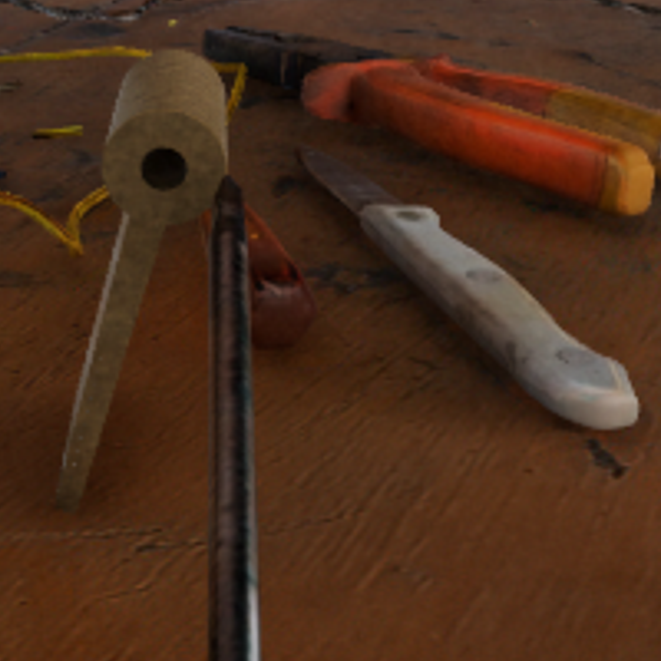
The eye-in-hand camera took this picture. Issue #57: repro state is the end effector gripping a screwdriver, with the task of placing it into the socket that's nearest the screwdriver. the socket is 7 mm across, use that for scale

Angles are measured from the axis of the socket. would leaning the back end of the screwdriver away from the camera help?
no

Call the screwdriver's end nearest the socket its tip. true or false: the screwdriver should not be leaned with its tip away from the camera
false

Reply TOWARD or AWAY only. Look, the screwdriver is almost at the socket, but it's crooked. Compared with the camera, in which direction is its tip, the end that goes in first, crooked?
TOWARD

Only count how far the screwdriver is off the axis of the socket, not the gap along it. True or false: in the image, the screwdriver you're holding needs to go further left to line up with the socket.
True

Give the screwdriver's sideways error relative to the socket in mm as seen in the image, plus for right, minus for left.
+9.4 mm

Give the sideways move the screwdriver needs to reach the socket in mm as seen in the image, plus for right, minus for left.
-9.4 mm
